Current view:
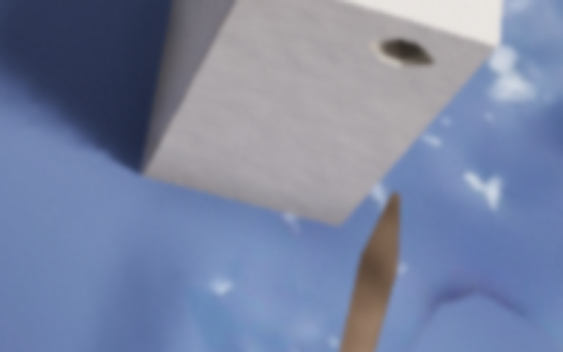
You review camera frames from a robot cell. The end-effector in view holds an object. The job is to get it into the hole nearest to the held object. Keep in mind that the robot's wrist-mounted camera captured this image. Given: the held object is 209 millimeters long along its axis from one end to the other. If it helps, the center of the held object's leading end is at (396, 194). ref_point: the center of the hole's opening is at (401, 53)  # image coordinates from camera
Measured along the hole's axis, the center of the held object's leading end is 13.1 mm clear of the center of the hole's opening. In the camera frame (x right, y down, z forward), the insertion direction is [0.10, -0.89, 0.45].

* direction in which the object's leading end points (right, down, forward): [0.23, -0.86, 0.46]
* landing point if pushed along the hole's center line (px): (404, 109)

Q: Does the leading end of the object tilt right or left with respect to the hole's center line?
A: right

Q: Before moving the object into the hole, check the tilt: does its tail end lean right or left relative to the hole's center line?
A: left

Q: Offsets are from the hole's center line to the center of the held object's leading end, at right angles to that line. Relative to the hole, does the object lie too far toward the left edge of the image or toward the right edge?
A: It lies too far toward the right edge.

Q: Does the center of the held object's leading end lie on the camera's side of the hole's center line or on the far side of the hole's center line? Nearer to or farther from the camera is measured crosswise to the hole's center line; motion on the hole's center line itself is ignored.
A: far side

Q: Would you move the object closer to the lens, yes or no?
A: Yes
